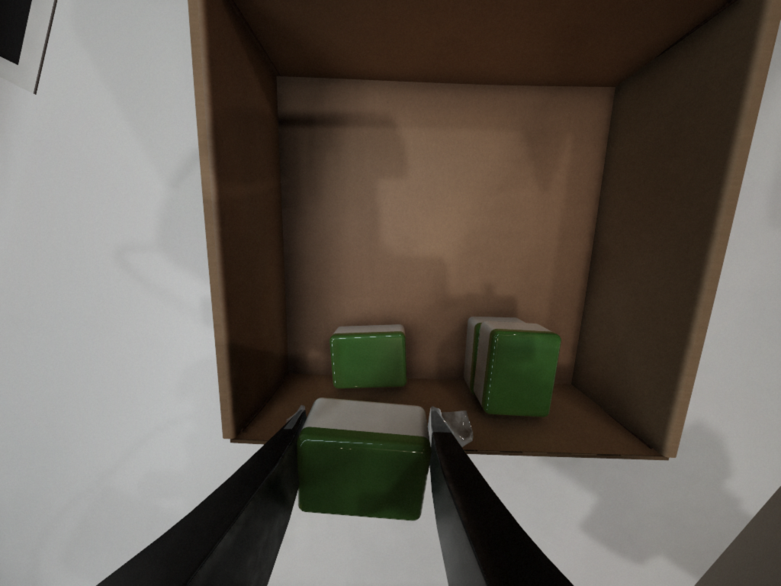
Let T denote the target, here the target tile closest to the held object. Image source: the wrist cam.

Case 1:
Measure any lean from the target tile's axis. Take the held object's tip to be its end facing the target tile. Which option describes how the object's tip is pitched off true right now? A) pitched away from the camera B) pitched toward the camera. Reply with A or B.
B

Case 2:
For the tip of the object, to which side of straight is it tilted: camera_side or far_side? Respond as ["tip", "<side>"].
["tip", "camera_side"]

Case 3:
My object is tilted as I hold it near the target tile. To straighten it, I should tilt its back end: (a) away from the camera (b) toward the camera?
b

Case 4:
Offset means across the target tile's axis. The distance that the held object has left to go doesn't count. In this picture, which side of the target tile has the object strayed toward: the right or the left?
It has strayed toward the right.

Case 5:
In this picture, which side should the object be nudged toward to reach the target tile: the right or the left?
It should be nudged toward the left.

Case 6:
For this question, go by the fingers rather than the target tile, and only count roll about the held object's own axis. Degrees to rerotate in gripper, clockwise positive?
-6°

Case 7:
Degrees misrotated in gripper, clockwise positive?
+6°

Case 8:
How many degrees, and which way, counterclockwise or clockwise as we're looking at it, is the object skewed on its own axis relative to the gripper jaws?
6 degrees clockwise

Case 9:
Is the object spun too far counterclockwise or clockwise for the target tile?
Clockwise

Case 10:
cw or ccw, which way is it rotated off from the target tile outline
cw

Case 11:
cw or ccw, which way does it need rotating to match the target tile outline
ccw

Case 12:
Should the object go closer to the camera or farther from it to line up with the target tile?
Closer
